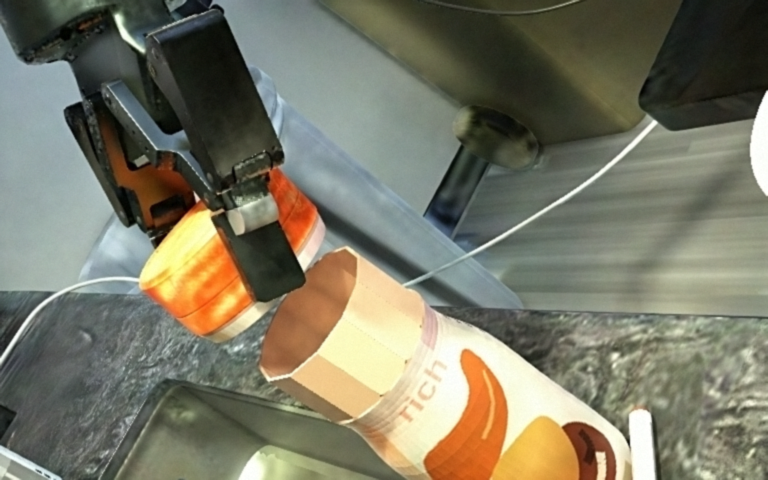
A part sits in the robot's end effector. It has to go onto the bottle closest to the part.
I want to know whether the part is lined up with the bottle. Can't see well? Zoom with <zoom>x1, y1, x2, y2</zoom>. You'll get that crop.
<zoom>100, 170, 410, 480</zoom>
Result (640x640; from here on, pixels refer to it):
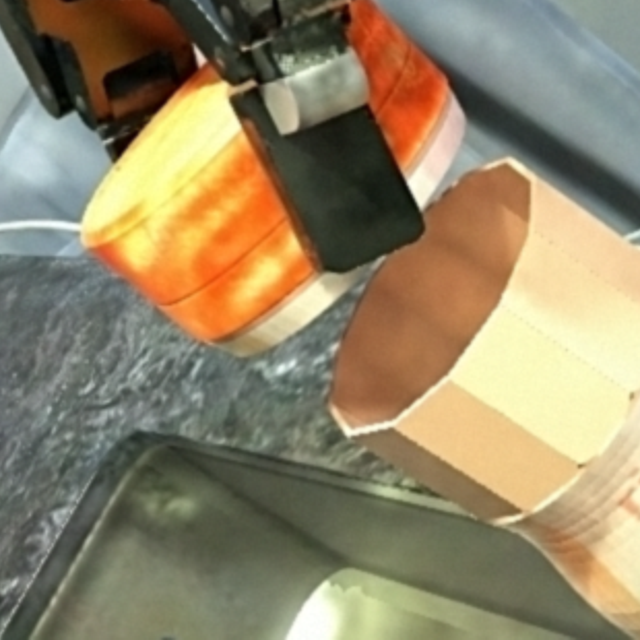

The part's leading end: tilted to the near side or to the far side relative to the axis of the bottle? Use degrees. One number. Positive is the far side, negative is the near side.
-5.8

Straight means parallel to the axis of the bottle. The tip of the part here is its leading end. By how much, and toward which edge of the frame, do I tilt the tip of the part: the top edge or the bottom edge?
8.8° toward the top edge

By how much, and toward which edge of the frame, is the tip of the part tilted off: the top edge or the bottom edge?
8.8° toward the bottom edge

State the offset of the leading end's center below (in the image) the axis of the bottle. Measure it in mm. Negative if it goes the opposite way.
-1.2

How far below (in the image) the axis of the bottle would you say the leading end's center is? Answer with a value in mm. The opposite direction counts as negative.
-1.2

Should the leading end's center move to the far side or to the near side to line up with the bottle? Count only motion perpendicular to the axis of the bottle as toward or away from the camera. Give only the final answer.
near side

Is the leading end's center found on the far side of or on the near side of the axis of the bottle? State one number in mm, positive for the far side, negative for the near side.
6.5
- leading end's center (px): [346, 229]
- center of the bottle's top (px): [430, 293]
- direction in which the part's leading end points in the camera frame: [0.68, 0.67, 0.29]
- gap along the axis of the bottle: 19.9 mm
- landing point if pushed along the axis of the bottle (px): [423, 281]
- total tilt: 10.5°
